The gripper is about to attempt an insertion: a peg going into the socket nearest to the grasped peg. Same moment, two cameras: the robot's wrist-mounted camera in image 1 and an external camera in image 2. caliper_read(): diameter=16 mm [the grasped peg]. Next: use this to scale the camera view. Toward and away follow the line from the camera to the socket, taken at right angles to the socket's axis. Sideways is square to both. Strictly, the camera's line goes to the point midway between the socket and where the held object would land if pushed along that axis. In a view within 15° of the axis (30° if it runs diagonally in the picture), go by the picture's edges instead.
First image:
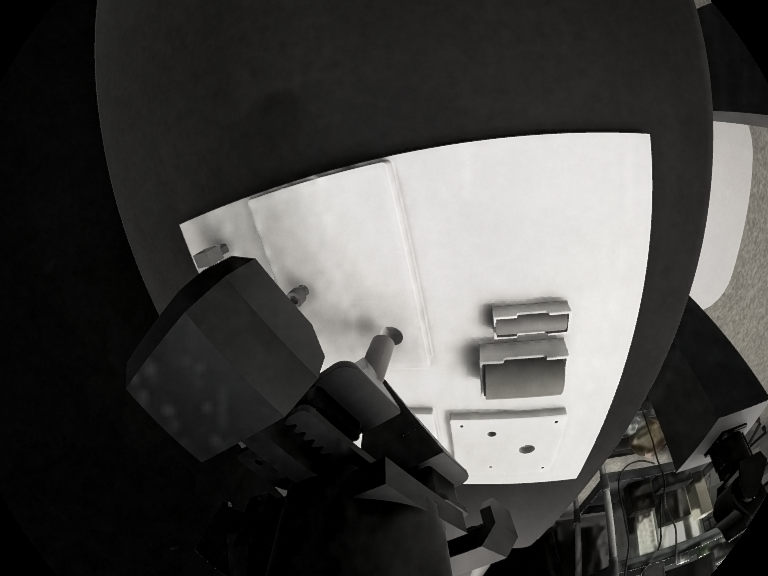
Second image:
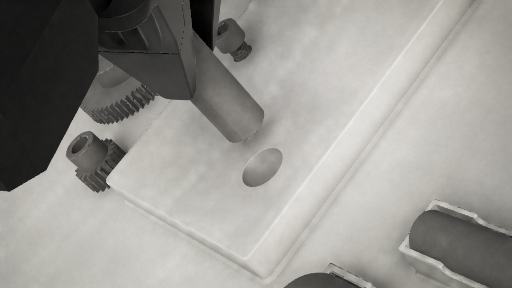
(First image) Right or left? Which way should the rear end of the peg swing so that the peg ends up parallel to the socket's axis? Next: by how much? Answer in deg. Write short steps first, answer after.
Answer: Leading end at x=383, y=343
20 mm back along its center line: x=375, y=363
If it were straight, that would be at x=374, y=363
The difference has a component of 0.8 px right
At about 1.61 px/mm, that's 0.8 / 1.61 = 0.5 mm
Its rear end leans asin(0.5 / 20) = 1° that way, so its leading end points left
Answer: Left, 1°
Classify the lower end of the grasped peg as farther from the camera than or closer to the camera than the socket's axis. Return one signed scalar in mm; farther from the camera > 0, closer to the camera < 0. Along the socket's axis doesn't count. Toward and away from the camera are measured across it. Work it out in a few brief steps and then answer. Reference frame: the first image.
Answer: The first image: leading end at x=383, y=343, socket at x=391, y=336
The second image: leading end at x=245, y=124, socket at x=261, y=166
Let g be the gap along the axis, d the offset away from the first image's camera, and s the offset to the right in the first image
s ≈ -3.3 mm
In the first image it looks 6.7 mm out along the axis: 0.65 g + 0.76 d + 0.01 s = 6.7
In the second image it looks 5.7 mm across the axis (right is positive): -0.96 d - 0.26 s = 5.7
Solving: g = 16.3 mm, d = -5.0 mm
Answer: -5.0
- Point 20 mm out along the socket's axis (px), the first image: x=384, y=353
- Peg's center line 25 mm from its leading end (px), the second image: x=202, y=77
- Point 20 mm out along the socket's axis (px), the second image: x=228, y=131
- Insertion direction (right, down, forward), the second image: [0.56, 0.61, 0.56]
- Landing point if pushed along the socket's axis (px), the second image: x=271, y=153
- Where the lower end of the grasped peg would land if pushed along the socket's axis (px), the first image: x=389, y=329
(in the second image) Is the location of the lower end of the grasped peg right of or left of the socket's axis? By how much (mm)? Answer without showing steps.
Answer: Right, 5.7 mm
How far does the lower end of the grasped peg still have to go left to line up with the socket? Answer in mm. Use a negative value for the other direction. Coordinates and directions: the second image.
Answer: 5.7
